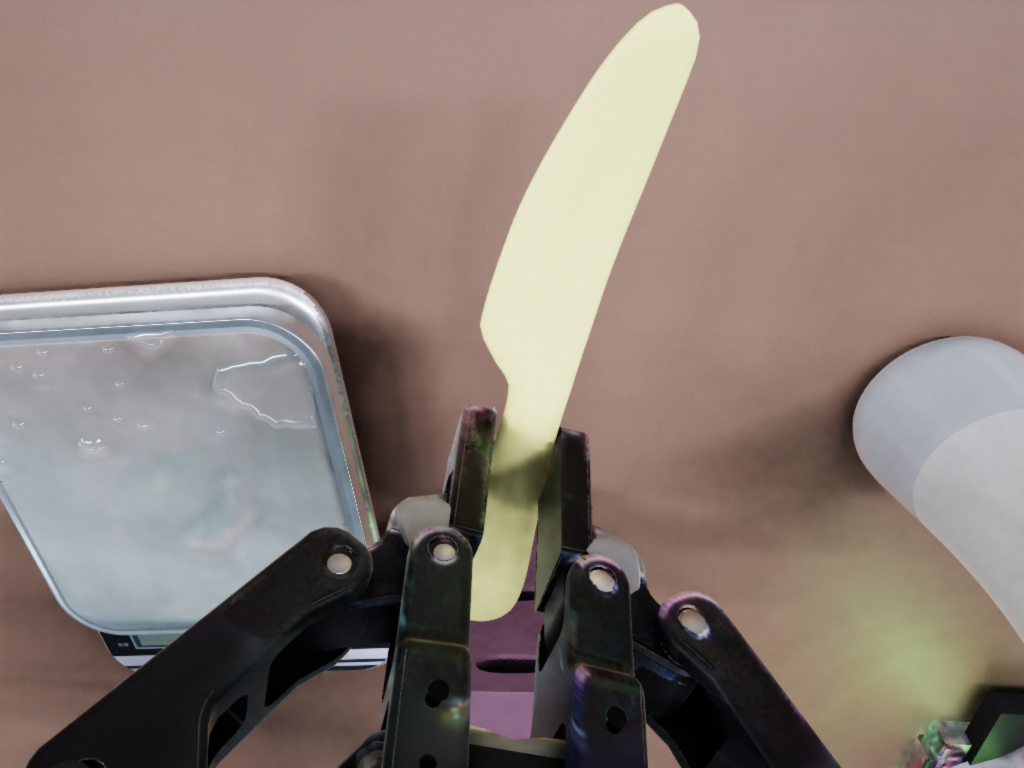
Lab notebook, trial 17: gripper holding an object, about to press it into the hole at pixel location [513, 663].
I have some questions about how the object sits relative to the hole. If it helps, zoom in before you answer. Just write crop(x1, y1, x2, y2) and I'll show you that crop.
crop(320, 350, 650, 680)
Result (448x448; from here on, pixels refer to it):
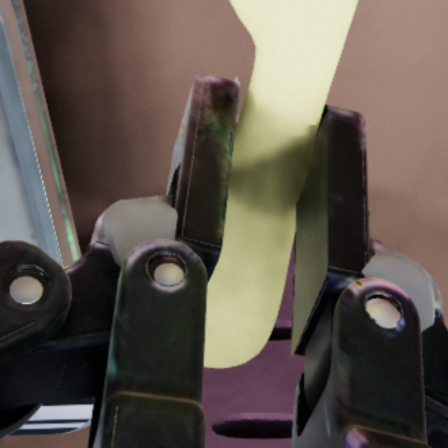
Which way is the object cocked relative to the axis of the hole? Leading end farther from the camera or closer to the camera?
Farther
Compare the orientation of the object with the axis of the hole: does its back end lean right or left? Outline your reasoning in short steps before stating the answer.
Leading end at (206, 362)
50 mm back along its center line: (251, 219)
If it were straight, that would be at (198, 184)
The difference has a component of 52.2 px right
At about 5.16 px/mm, that's 52.2 / 5.16 = 10.1 mm
Its back end leans asin(10.1 / 50) = 12° that way, so its leading end points left
Answer: Right
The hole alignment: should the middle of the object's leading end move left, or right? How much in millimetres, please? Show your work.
Leading end at (206, 362), hole at (262, 425)
Gap along the axis ≈ 21.1 mm
Pushed straight in, it lands at (209, 426)
Its miss has a component of 53.5 px left
Scale that way ≈ 4.28 px/mm
Offset = 53.5 / 4.28 = 12.5 mm
Answer: 12.5 mm right
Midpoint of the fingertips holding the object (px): (272, 140)
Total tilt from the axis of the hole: 16°
